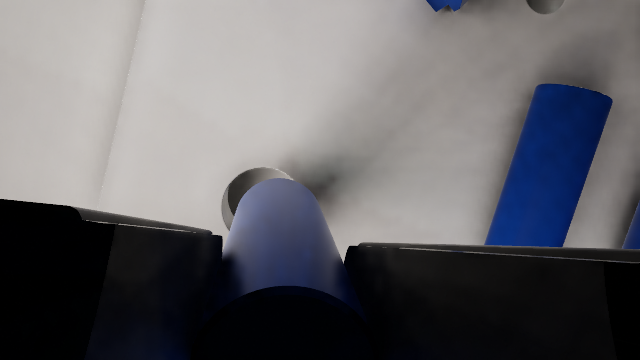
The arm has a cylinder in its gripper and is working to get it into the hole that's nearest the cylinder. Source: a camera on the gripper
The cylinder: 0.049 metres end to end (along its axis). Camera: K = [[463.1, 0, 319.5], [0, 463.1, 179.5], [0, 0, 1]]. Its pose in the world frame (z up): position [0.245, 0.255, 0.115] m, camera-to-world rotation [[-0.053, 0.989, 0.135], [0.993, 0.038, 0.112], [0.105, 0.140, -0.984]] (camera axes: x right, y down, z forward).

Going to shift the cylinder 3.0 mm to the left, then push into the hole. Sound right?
No. Swing the cylinder's back end 2° toward the top of the picture, pivoting on its leading end. Then make that move, and slide it straight in.
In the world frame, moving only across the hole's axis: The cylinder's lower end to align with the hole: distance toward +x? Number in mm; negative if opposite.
0.1
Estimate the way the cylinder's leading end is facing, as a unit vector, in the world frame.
[-0.04, 0.01, -1.00]
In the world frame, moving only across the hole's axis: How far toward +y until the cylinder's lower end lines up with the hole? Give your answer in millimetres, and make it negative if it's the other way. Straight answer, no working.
-3.0
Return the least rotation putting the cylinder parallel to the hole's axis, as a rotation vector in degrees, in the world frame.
[0, -2, 0]
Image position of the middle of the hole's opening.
(263, 207)
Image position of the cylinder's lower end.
(278, 220)
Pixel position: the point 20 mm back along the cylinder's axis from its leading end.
(280, 257)
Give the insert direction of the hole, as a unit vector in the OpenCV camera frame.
[-0.11, -0.14, 0.98]
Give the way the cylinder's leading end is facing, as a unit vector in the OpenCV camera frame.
[-0.10, -0.18, 0.98]
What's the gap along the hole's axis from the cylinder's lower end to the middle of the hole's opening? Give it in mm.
Hard to tell when looking along the axis: roughly 9 to 20 mm. A look from the side would help.
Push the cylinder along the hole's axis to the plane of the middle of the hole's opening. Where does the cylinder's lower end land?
(277, 207)
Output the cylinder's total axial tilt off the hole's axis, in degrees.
2
